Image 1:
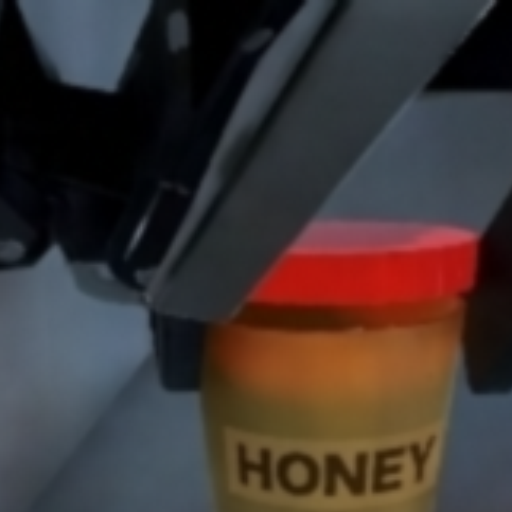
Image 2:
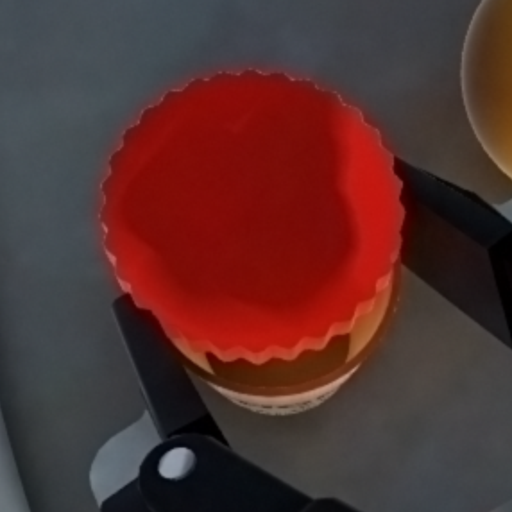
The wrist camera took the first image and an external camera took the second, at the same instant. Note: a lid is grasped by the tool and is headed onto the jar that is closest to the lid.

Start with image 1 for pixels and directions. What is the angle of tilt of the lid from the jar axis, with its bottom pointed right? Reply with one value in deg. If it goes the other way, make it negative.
-1
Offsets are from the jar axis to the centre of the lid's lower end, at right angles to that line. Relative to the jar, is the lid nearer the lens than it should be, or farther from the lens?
Farther
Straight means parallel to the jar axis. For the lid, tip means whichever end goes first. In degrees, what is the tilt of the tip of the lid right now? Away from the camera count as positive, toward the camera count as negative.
-2°
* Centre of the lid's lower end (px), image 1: (324, 280)
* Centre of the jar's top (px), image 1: (324, 301)
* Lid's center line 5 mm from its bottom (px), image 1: (326, 251)
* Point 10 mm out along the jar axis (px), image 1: (325, 240)
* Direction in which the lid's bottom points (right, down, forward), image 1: [0.03, 0.95, 0.32]
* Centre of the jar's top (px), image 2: (268, 263)
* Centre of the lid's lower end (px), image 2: (252, 218)
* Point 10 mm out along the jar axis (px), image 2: (266, 243)
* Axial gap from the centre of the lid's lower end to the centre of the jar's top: 2.1 mm
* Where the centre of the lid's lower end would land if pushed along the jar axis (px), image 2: (253, 223)
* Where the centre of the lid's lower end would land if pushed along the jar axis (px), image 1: (324, 292)
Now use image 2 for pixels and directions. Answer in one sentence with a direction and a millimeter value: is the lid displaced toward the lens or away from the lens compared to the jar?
It is displaced 7.4 mm away from the lens.
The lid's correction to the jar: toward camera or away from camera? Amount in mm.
Toward camera, 7.4 mm.
